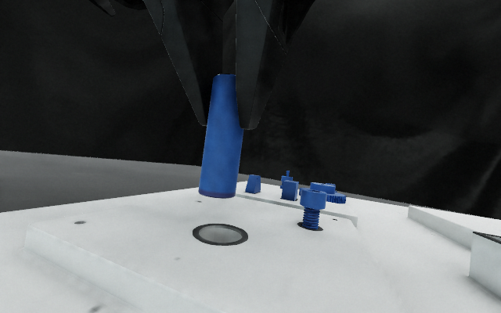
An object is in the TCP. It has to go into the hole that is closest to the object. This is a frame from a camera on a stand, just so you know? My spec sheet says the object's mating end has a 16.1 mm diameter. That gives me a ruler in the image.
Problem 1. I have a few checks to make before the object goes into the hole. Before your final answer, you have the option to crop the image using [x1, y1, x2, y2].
[120, 60, 370, 310]
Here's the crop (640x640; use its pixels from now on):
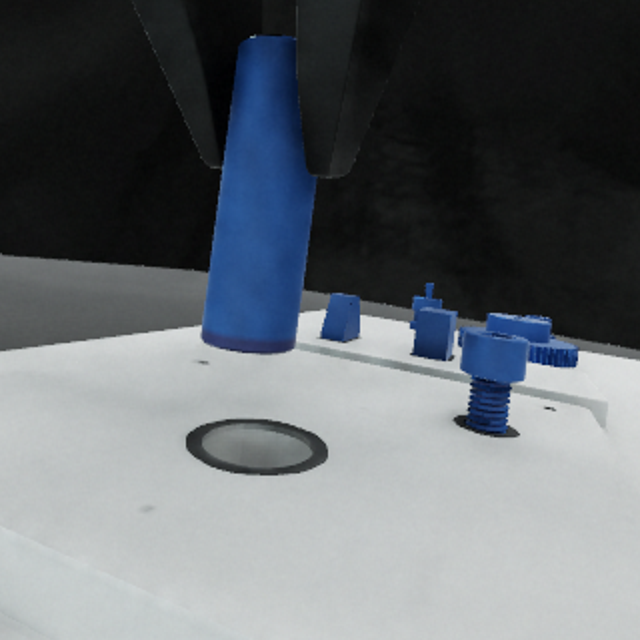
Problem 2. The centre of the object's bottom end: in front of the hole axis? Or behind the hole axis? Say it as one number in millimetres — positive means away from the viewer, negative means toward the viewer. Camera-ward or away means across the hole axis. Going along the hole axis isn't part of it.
8
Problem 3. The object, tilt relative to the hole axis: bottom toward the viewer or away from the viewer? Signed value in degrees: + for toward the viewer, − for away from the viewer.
-0.6
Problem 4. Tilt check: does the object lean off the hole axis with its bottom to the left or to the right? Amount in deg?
0.1 degrees left
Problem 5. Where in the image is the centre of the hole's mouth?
(258, 443)
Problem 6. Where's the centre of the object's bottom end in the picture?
(248, 344)
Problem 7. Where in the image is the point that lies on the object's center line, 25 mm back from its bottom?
(267, 198)
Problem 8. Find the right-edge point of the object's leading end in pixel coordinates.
(294, 348)
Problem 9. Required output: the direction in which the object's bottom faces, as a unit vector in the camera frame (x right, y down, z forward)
[-0.13, 0.99, -0.02]
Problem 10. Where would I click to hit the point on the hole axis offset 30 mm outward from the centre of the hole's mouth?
(283, 249)
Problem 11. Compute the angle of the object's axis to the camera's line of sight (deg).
79.0
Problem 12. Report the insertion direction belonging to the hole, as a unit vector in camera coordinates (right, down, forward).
[-0.13, 0.99, -0.03]
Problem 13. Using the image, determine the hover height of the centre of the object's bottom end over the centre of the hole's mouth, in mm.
13
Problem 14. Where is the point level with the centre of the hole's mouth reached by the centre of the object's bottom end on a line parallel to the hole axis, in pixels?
(237, 423)
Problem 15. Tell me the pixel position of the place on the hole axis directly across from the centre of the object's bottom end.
(270, 356)
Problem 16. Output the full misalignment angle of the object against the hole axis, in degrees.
0.6
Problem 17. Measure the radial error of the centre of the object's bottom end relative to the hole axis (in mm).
9
